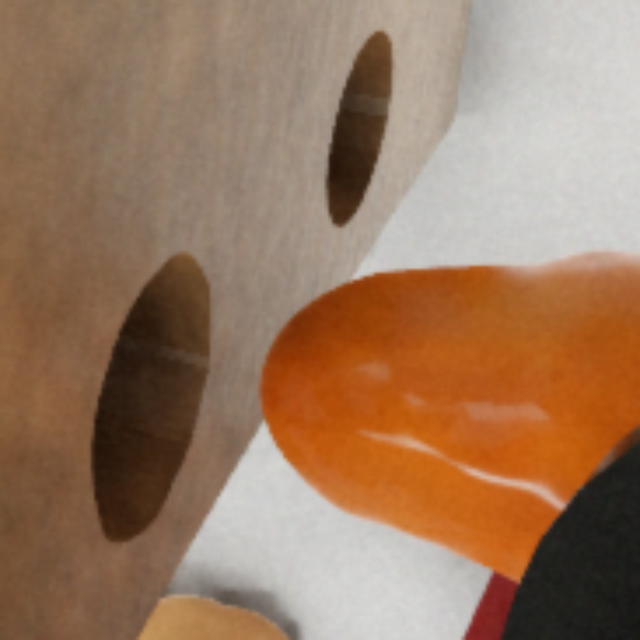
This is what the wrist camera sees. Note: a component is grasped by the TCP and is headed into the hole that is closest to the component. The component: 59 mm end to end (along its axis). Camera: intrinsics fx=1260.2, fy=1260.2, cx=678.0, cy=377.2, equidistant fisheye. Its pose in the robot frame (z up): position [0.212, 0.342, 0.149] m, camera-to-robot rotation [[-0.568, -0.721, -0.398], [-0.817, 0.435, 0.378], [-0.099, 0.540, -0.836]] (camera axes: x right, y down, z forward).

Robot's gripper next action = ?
Swing the component's tail end 4° down in the image and 9° toward the camera, pivoting on its leading end. Move the component 3 mm down in the image and 2 mm toward the camera. Then guide it straight in.

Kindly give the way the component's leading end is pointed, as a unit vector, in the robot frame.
[0.75, 0.64, 0.16]

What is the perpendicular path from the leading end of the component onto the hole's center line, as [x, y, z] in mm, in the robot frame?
[-1.1, 1.2, 3.3]

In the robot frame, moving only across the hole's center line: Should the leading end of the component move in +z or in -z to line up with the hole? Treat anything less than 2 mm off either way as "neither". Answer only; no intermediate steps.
+z
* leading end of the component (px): x=262, y=373
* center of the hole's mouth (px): x=154, y=399
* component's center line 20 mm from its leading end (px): x=562, y=426
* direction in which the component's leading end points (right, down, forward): [-0.97, -0.17, -0.19]
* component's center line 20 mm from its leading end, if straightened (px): x=559, y=445
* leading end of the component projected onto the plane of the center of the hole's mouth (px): x=174, y=351
